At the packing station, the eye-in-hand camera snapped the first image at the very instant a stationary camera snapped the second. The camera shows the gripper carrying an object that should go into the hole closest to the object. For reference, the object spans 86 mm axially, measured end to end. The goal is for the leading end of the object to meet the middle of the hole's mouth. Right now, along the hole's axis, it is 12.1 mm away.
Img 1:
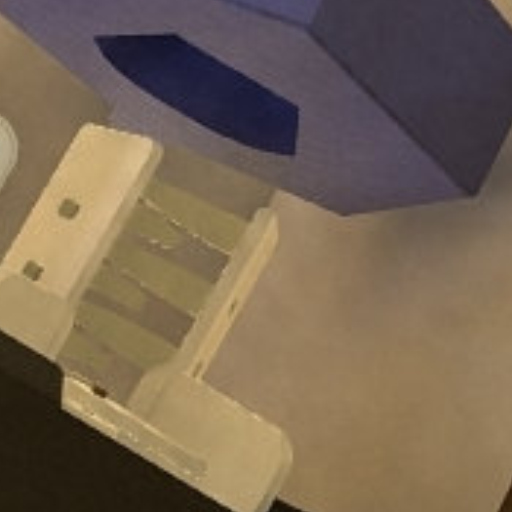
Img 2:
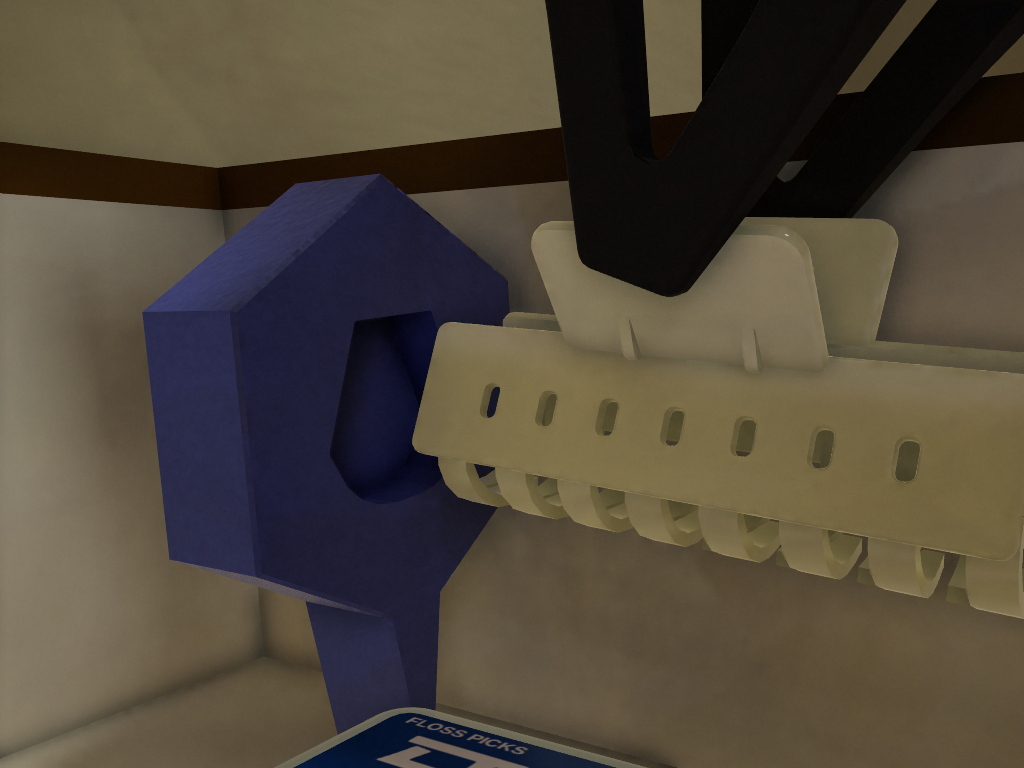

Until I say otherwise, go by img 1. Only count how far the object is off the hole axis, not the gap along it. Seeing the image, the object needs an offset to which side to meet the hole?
The left
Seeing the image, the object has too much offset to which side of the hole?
The right
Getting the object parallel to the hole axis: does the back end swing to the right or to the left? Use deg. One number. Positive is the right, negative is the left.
1
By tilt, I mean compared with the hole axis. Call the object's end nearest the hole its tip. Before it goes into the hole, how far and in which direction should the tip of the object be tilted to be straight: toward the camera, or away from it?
4° away from the camera
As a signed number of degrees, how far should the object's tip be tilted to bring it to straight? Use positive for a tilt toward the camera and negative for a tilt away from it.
-4°
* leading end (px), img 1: (190, 177)
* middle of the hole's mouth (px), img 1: (202, 91)
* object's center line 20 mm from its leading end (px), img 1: (120, 298)
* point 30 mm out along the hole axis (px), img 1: (103, 270)
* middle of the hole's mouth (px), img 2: (401, 407)
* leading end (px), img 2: (473, 404)
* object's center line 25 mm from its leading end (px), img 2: (602, 422)
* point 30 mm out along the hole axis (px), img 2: (549, 415)
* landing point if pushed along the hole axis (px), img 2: (418, 401)
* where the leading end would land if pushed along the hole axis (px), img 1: (229, 106)
